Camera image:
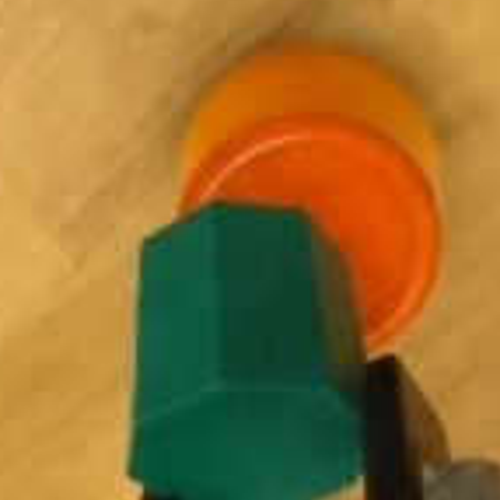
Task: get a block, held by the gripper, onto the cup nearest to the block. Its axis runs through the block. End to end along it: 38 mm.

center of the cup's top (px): [307, 253]
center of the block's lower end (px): [239, 278]
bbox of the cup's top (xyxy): [183, 128, 432, 367]
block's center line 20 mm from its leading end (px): [245, 365]
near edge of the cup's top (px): [326, 129]
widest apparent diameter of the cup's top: 250 px
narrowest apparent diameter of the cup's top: 237 px
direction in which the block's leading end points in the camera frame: [-0.09, -0.63, 0.77]
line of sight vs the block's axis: 47 degrees

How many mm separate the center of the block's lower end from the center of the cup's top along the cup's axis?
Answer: Unclear from this far: probably 9 to 28 mm. A closer look would help.
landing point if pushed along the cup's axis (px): [248, 243]

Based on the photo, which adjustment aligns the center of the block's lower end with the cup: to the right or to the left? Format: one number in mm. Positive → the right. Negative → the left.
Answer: 12

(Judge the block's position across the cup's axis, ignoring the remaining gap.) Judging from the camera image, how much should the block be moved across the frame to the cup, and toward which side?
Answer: 12 mm toward the right

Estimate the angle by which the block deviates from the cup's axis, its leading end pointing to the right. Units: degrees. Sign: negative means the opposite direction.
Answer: -11

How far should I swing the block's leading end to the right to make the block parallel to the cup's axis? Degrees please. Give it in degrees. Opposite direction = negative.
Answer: 11

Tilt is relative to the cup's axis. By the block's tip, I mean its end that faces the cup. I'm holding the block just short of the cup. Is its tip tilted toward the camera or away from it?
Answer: Toward the camera.

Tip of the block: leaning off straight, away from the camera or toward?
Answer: Toward
